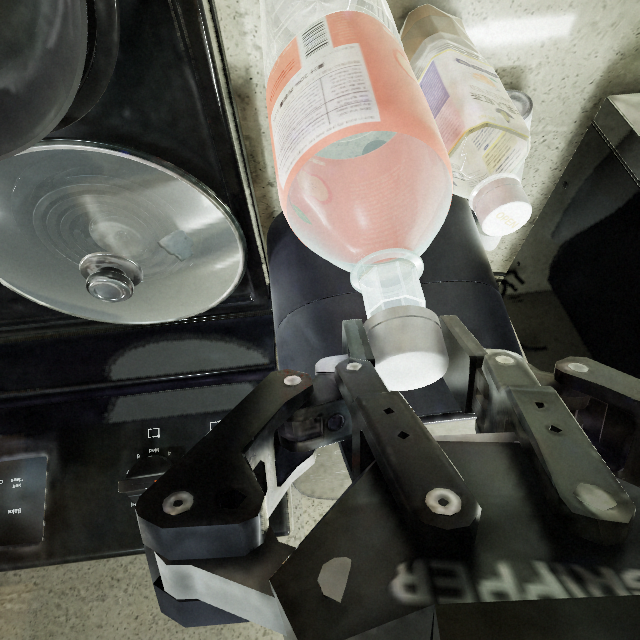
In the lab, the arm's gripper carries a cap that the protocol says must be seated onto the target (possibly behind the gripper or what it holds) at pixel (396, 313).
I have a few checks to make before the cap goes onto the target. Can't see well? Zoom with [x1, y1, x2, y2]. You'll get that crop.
[340, 220, 490, 370]
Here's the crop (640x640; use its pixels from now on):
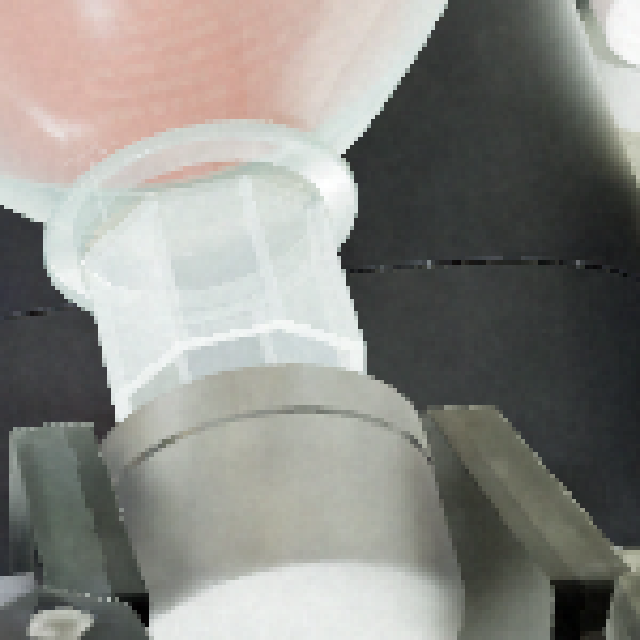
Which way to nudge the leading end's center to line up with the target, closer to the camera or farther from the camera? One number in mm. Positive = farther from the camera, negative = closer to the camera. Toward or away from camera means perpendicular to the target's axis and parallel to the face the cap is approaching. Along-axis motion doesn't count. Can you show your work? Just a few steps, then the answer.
Leading end at (253, 463), target at (240, 397)
Gap along the axis ≈ 9.0 mm
Pushed straight on, it lands at (233, 383)
Its miss has a component of 15.2 px closer to the camera
Scale that way ≈ 5.3 px/mm
Offset = 15.2 / 5.3 = 2.9 mm
Answer: 2.9
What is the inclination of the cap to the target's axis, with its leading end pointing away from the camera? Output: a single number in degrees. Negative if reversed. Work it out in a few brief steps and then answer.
If it were straight, the cap would be seen about 62° from end-on
It's seen about 56° from end-on
Its tail end leans 62 - 56 = 6° closer to the camera, so its leading end points farther from the camera
Answer: 6
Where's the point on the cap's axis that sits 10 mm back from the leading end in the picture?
(272, 553)
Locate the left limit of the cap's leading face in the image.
(90, 498)
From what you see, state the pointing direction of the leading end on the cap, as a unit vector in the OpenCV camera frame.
[-0.06, -0.80, 0.60]
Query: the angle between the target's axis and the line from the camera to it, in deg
59
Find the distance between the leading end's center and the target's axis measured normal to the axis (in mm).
2.9
